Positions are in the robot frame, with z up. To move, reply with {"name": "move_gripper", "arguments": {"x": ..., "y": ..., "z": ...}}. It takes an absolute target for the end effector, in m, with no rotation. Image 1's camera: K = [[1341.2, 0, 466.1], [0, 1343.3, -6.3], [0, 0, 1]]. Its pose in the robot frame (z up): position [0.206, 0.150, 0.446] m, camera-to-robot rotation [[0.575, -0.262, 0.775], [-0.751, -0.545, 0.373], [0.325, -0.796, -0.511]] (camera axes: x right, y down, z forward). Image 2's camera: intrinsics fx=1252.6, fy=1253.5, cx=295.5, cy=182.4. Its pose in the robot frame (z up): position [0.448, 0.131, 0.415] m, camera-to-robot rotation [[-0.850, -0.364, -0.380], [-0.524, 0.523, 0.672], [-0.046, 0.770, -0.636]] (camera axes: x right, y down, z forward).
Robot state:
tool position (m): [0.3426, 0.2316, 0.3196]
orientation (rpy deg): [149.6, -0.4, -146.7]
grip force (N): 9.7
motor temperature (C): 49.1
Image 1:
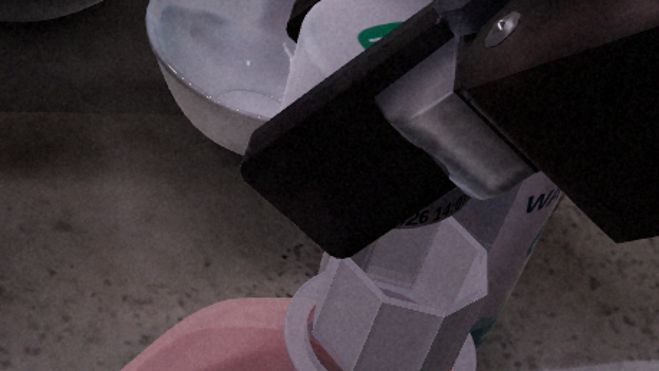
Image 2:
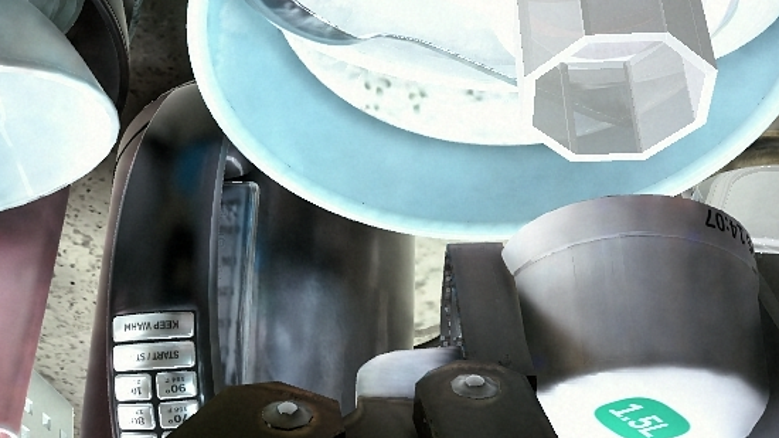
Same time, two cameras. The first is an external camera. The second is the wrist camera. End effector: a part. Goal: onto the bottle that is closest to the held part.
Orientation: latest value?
[149.6, -0.4, -146.7]
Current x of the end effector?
0.3426
